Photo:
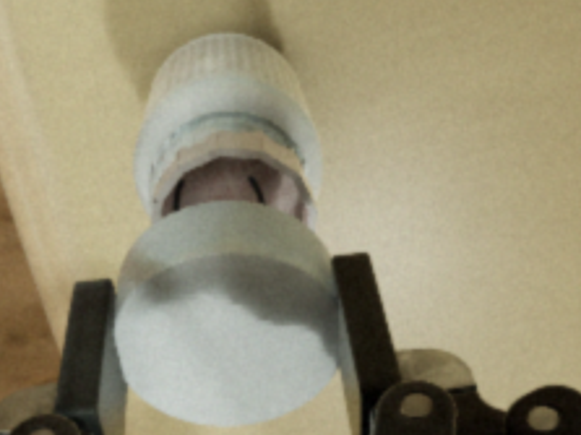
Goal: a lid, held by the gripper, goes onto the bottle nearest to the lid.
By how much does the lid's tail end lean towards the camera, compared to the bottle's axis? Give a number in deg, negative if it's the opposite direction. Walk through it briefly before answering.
Leading end at (227, 292)
10 mm back along its center line: (228, 324)
If it were straight, that would be at (228, 318)
The difference has a component of 7.3 px away from the camera
At about 4.46 px/mm, that's 7.3 / 4.46 = 1.6 mm
Its tail end leans asin(1.6 / 10) = 9° that way, so its leading end points towards the camera
Answer: -9

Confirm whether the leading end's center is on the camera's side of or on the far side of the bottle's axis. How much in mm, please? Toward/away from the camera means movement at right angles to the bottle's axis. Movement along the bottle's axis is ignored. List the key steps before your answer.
Leading end at (227, 292), bottle at (234, 226)
Gap along the axis ≈ 25.2 mm
Pushed straight on, it lands at (226, 238)
Its miss has a component of 12.4 px away from the camera
Scale that way ≈ 3.99 px/mm
Offset = 12.4 / 3.99 = 3.1 mm
Answer: far side, 3.1 mm
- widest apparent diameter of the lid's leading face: 219 px
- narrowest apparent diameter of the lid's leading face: 171 px
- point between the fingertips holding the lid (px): (227, 301)
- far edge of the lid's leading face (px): (230, 371)
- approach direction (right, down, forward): [0.05, -0.33, 0.94]
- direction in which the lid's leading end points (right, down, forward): [0.03, -0.48, 0.88]
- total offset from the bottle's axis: 3.7 mm
